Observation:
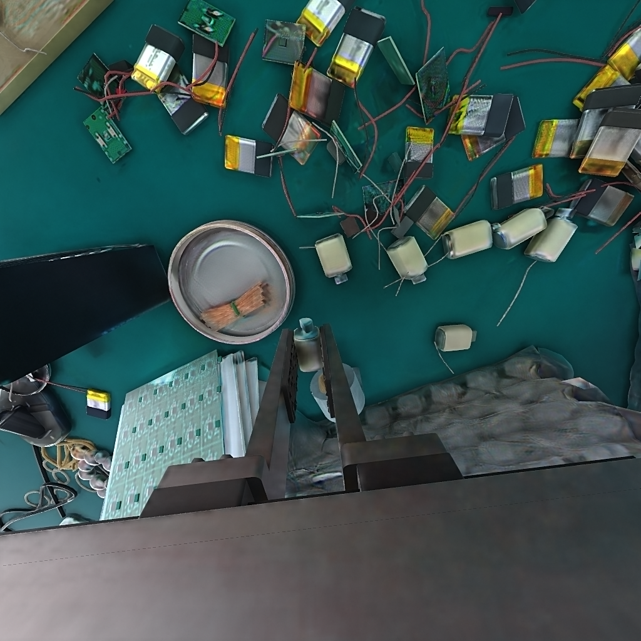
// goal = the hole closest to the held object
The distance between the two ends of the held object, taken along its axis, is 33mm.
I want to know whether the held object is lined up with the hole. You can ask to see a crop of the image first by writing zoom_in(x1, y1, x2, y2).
zoom_in(260, 300, 380, 420)
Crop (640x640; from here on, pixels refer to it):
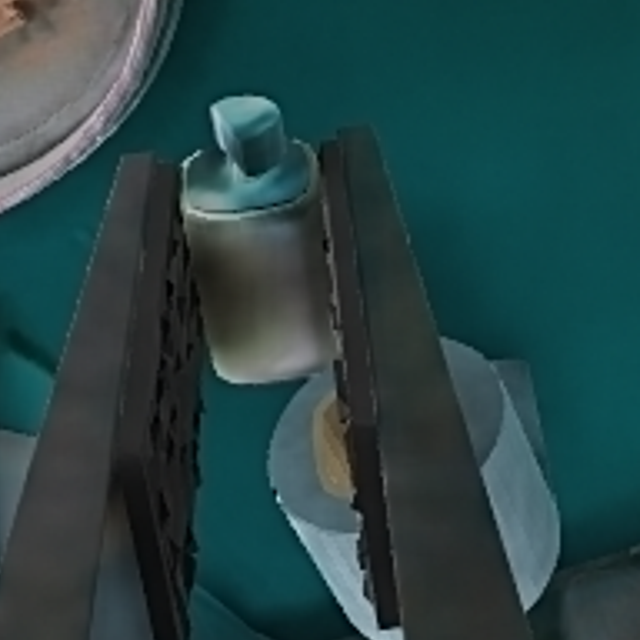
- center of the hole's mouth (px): (383, 427)
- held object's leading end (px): (277, 347)
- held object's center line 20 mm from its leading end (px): (254, 212)
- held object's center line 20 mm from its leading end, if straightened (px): (210, 225)
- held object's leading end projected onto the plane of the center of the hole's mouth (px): (341, 463)
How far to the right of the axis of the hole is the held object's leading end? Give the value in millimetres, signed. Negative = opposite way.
-7.0
